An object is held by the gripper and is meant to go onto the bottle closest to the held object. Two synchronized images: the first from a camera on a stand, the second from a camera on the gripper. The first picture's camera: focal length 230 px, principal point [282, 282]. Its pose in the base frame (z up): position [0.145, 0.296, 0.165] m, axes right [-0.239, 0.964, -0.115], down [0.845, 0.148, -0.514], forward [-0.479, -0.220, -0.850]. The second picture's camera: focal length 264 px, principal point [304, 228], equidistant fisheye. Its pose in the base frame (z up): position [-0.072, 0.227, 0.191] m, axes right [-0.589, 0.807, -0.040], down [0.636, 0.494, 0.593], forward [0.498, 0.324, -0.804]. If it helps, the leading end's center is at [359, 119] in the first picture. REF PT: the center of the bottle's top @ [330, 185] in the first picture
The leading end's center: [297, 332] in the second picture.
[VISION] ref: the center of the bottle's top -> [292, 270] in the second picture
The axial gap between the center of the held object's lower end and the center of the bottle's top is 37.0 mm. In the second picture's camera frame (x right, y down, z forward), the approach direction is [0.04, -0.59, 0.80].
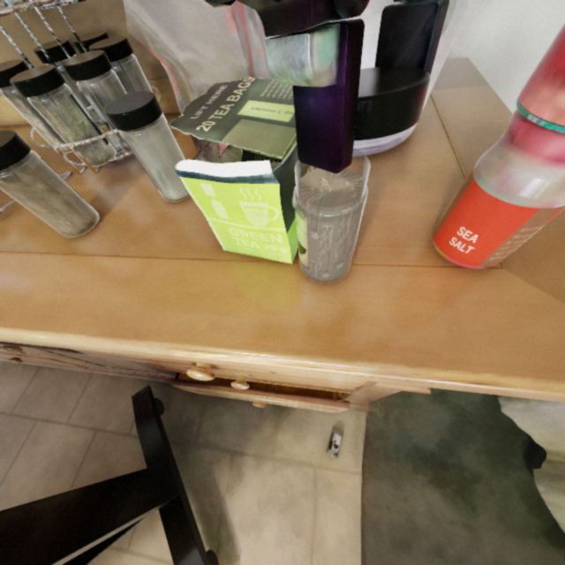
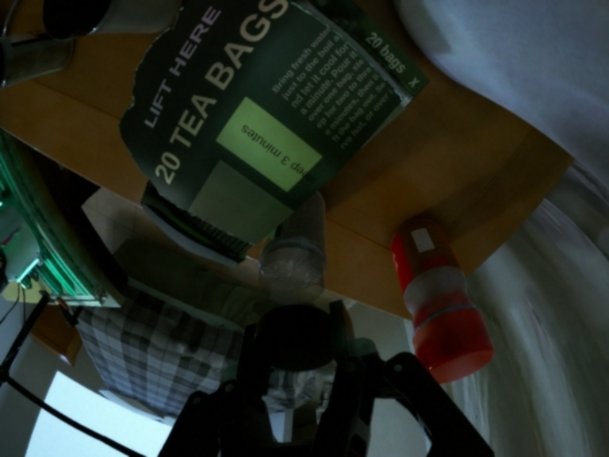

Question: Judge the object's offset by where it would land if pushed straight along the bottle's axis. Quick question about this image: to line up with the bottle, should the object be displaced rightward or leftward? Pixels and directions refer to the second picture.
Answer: It should be displaced leftward.
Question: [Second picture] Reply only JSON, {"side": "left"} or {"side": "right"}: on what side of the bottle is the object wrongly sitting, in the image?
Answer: {"side": "right"}
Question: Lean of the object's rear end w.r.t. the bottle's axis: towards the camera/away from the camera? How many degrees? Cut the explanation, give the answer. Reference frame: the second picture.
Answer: Towards, 8 degrees
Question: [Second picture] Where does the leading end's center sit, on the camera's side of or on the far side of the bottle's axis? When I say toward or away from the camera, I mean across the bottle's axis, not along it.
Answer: Far side
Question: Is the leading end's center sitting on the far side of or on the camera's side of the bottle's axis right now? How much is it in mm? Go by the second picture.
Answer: Far side, 11 mm
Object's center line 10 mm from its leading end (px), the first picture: [362, 88]
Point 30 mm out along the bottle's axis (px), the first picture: [334, 129]
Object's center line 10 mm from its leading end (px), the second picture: [296, 347]
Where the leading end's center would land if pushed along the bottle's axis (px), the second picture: [300, 283]
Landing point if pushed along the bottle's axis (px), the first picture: [348, 193]
